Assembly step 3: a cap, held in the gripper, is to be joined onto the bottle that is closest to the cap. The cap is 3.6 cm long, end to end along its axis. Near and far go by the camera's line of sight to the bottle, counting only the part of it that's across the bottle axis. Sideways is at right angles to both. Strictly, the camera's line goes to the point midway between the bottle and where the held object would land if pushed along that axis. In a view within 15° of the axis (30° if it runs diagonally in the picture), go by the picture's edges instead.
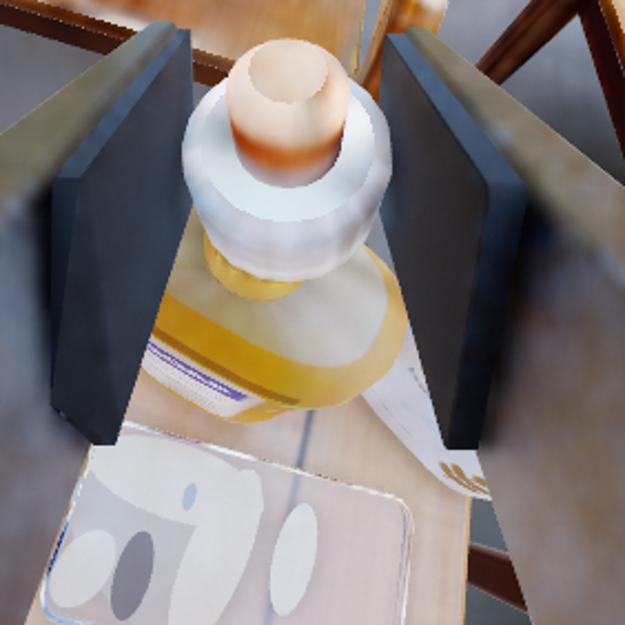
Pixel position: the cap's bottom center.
(288, 191)
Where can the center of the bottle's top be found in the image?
(272, 218)
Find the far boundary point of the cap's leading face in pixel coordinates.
(320, 120)
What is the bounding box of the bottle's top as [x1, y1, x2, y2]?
[208, 160, 334, 282]
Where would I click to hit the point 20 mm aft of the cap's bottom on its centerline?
(288, 135)
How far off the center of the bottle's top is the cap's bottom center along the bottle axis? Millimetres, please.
15 mm
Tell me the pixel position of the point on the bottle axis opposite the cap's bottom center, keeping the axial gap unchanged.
(285, 189)
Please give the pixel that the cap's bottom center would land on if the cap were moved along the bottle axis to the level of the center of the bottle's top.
(275, 219)
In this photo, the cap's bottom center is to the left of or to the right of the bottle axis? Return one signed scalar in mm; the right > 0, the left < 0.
+1
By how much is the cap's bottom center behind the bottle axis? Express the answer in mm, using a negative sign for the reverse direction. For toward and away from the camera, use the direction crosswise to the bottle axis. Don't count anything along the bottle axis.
0
